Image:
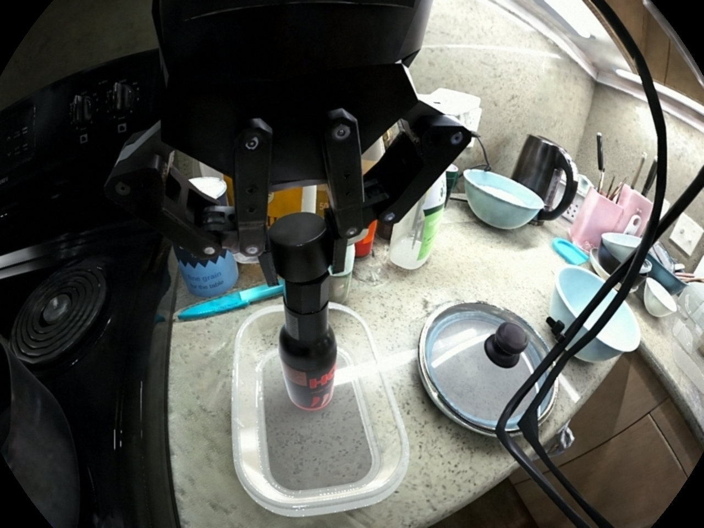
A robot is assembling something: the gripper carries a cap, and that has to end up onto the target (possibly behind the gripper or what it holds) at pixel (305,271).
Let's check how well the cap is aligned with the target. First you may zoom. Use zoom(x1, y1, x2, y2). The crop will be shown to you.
zoom(240, 200, 340, 300)
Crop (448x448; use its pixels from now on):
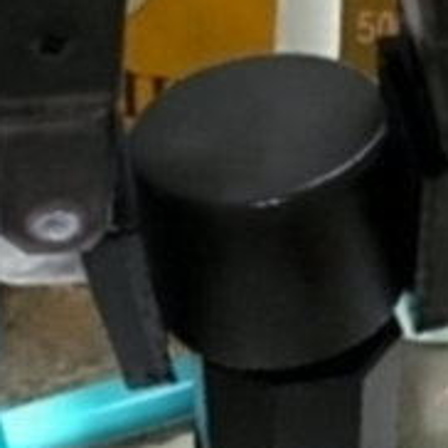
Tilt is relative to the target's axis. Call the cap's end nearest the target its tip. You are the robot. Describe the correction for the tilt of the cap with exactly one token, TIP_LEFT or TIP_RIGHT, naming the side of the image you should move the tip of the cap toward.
TIP_LEFT
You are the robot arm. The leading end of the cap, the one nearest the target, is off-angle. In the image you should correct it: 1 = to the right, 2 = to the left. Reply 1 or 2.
2
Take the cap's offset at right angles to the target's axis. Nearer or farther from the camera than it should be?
farther
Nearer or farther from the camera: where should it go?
nearer
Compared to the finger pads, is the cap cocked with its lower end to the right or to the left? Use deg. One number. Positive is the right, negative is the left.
0
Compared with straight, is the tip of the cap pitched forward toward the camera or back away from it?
The tip is pitched back away from the camera.
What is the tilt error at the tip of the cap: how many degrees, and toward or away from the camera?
4° away from the camera
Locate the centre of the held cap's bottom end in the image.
x=282, y=278
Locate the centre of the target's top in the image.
x=294, y=319
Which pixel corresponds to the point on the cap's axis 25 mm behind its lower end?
x=259, y=123
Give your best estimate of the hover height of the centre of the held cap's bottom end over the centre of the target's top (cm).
0.33 cm
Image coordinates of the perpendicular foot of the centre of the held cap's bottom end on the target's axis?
x=294, y=299
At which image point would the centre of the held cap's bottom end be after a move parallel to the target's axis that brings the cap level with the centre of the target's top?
x=282, y=297
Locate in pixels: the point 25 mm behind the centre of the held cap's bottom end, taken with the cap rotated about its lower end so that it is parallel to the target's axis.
x=283, y=115
